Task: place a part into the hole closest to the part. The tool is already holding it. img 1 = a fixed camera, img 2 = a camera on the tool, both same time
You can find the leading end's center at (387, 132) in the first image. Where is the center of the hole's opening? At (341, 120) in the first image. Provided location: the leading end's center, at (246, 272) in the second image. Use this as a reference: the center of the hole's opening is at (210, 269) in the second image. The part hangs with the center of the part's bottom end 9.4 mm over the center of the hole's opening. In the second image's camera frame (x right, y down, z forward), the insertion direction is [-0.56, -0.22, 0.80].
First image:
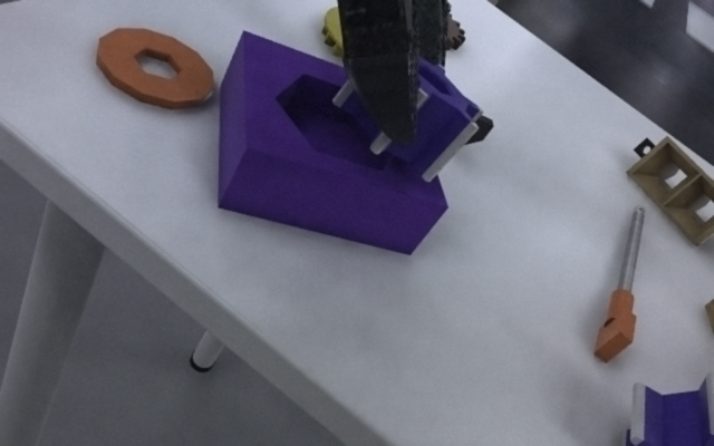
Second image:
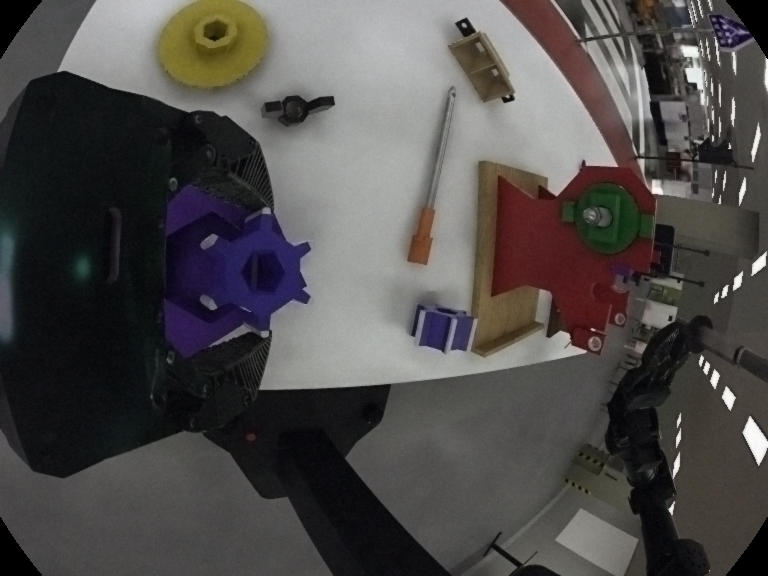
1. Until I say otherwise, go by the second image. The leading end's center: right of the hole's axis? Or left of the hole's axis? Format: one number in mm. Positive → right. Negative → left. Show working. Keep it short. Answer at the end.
Leading end at (246, 272), hole at (210, 269)
Gap along the axis ≈ 9.4 mm
Pushed straight in, it lands at (244, 269)
Its miss has a component of 34.3 px right
Scale that way ≈ 1.44 px/mm
Offset = 34.3 / 1.44 = 23.8 mm
So: 23.8

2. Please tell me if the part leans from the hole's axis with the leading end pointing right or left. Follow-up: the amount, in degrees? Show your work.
Leading end at (246, 272)
30 mm back along its center line: (260, 272)
If it were straight, that would be at (254, 281)
The difference has a component of 7.0 px right
At about 1.72 px/mm, that's 7.0 / 1.72 = 4.1 mm
Its rear end leans asin(4.1 / 30) = 8° that way, so its leading end points left
So: 8 deg left

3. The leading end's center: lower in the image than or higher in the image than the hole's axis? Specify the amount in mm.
3.8 mm lower

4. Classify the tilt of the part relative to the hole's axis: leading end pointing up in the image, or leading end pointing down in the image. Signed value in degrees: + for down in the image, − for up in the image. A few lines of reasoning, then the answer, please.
Leading end at (246, 272)
30 mm back along its center line: (260, 272)
If it were straight, that would be at (254, 281)
The difference has a component of 8.1 px up in the image
At about 1.75 px/mm, that's 8.1 / 1.75 = 4.6 mm
Its rear end leans asin(4.6 / 30) = 9° that way, so its leading end points down in the image
So: 9
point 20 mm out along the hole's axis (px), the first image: (359, 90)
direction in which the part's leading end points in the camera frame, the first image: [-0.59, 0.67, 0.45]
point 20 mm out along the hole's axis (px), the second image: (211, 274)
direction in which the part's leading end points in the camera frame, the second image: [-0.66, -0.05, 0.75]
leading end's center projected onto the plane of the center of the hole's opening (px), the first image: (379, 145)

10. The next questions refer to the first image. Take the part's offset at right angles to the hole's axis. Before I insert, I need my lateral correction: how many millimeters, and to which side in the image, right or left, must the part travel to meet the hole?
24.0 mm, left

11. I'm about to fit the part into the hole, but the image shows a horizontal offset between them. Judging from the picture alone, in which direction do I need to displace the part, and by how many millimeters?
Left, 24.0 mm.
